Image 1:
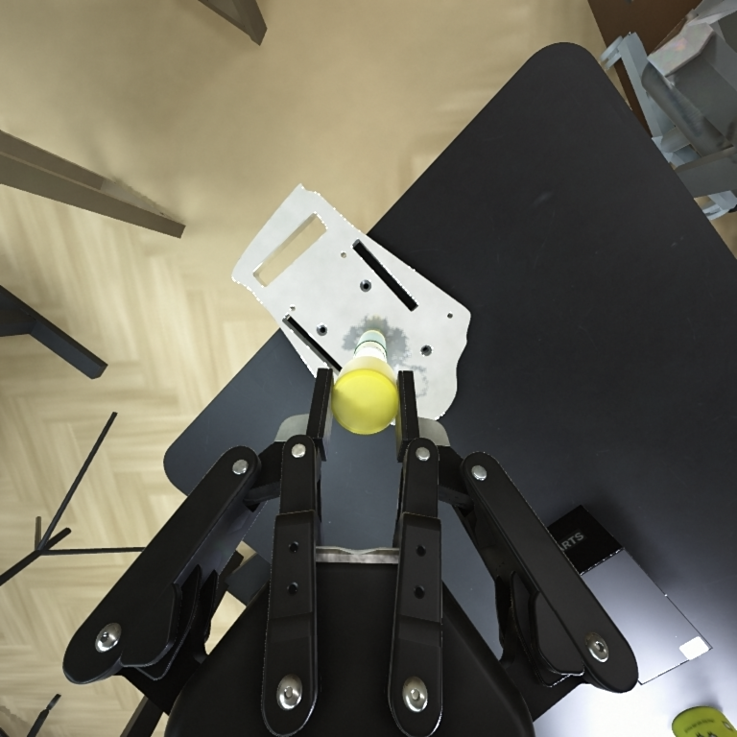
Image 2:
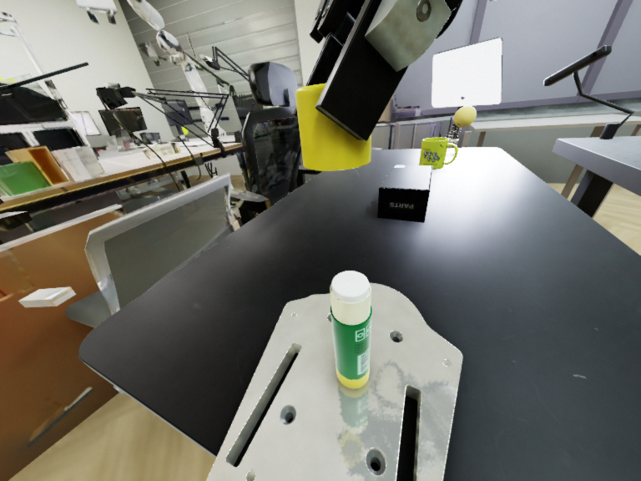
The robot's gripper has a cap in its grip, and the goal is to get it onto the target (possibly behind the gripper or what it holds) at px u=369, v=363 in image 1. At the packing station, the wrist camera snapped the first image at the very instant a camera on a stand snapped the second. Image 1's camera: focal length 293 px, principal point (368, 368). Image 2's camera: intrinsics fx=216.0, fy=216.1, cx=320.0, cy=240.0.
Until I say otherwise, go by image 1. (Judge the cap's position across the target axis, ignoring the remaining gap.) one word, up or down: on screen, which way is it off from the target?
up

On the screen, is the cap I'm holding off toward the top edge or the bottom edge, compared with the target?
top

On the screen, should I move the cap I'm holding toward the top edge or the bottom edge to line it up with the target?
bottom
